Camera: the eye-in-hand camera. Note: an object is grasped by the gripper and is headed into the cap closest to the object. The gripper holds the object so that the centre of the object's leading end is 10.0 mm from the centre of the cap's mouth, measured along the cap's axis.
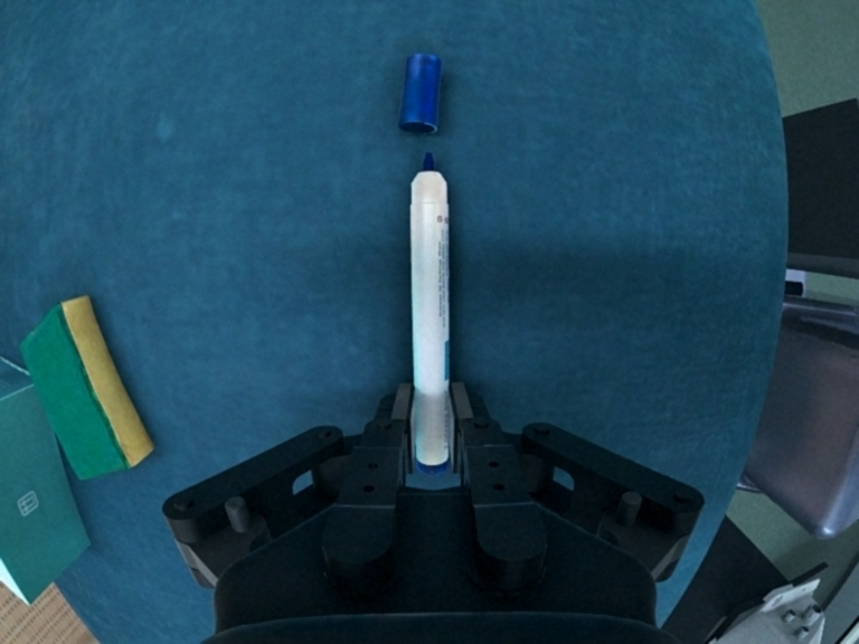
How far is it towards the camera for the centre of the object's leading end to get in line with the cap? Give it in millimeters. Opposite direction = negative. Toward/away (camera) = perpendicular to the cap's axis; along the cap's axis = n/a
-0.7

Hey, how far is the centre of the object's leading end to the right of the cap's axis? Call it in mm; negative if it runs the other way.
5.1

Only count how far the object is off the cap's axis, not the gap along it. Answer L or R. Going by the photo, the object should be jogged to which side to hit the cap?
L

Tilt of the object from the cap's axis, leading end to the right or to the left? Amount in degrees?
5 degrees left

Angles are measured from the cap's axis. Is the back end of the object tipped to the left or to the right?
right

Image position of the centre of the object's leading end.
(428, 153)

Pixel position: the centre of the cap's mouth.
(417, 128)

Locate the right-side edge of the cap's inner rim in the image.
(435, 129)

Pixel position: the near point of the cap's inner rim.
(417, 122)

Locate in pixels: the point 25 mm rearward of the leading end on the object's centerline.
(429, 217)

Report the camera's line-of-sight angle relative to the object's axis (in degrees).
77

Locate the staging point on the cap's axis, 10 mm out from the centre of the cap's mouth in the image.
(415, 152)

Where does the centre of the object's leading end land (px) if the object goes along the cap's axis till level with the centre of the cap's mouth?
(430, 128)
